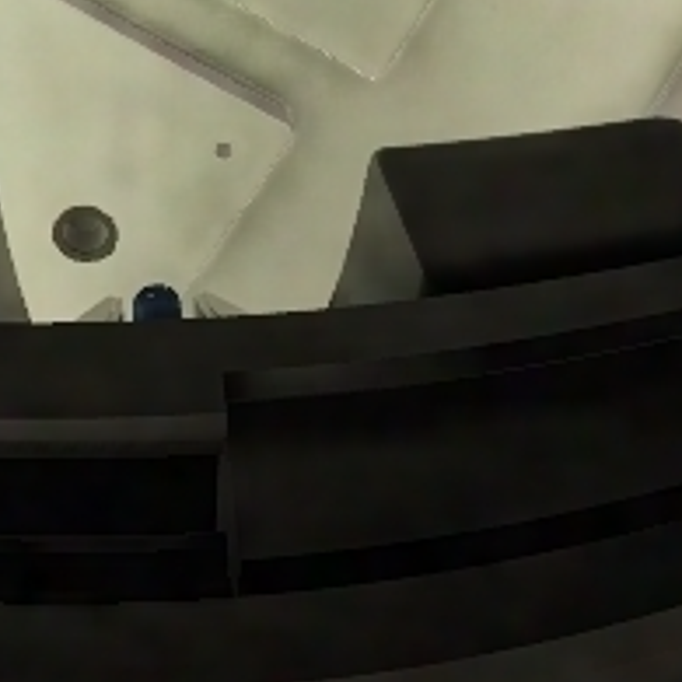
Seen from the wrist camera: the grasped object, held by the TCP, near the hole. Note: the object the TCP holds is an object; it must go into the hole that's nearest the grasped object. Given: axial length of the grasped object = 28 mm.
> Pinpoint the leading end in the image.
[156, 303]

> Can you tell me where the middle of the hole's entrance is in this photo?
[85, 234]

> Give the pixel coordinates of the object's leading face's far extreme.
[156, 324]

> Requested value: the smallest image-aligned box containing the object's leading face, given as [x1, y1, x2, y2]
[132, 282, 180, 324]

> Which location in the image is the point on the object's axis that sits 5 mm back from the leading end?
[157, 316]

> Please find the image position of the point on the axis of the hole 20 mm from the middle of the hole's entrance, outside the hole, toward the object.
[82, 287]

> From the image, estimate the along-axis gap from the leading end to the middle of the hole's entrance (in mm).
23.9

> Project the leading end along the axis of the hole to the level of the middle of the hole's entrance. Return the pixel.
[151, 238]

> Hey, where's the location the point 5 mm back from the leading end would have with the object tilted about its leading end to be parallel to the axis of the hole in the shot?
[158, 318]
